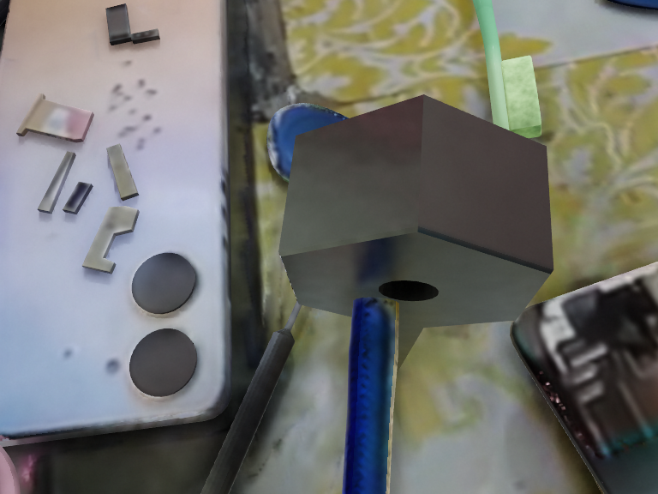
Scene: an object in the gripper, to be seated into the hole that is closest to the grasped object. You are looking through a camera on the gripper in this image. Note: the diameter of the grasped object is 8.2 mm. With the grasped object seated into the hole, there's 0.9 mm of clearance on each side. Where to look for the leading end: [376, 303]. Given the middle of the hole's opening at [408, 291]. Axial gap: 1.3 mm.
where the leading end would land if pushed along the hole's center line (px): [376, 295]
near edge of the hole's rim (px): [409, 280]
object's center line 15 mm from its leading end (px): [371, 391]
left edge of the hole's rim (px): [378, 289]
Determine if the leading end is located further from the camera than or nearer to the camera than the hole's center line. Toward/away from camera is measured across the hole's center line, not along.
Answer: further
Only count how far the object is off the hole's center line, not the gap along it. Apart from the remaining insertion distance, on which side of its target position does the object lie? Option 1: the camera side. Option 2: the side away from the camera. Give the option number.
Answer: 2
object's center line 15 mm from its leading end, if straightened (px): [369, 390]
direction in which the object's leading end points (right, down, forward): [0.08, -0.94, 0.33]
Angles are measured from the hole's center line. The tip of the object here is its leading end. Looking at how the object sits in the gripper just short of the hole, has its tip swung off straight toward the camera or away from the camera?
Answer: Its tip has swung 5° toward the camera.
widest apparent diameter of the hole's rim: 60 px
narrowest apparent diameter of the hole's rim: 20 px
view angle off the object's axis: 76°
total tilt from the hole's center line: 5°
